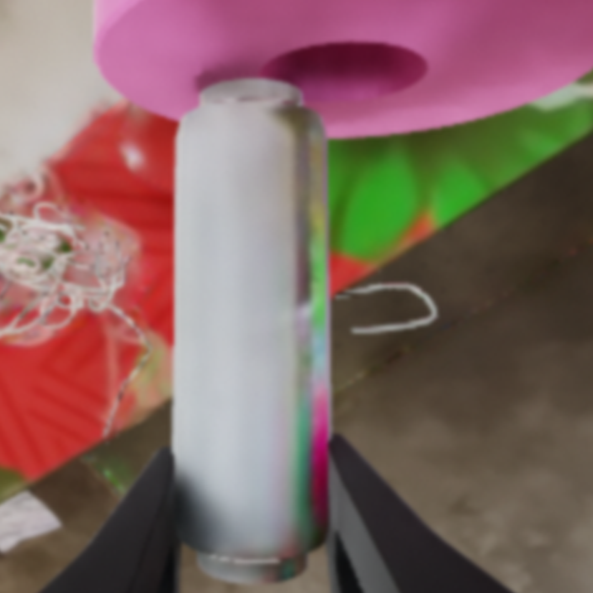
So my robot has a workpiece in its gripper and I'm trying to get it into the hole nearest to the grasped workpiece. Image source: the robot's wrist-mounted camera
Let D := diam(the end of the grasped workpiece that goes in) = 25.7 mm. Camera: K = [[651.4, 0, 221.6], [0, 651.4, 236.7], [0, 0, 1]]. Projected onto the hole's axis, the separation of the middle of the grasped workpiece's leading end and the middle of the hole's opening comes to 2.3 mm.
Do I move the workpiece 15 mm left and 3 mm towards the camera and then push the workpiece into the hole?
Not yet. That move goes the wrong way. Move the workpiece 15 mm right and 3 mm towards the camera. Then guide it straight in.
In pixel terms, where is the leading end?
(251, 96)
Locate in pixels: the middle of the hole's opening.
(341, 75)
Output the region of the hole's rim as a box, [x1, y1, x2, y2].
[258, 41, 428, 101]
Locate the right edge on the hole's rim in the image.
(426, 72)
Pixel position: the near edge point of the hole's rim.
(347, 41)
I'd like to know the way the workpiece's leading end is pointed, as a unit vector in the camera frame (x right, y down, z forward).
[0.00, -0.99, 0.10]
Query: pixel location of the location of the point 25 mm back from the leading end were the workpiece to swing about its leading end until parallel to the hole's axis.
(250, 240)
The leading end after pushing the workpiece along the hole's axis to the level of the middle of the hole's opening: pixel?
(251, 83)
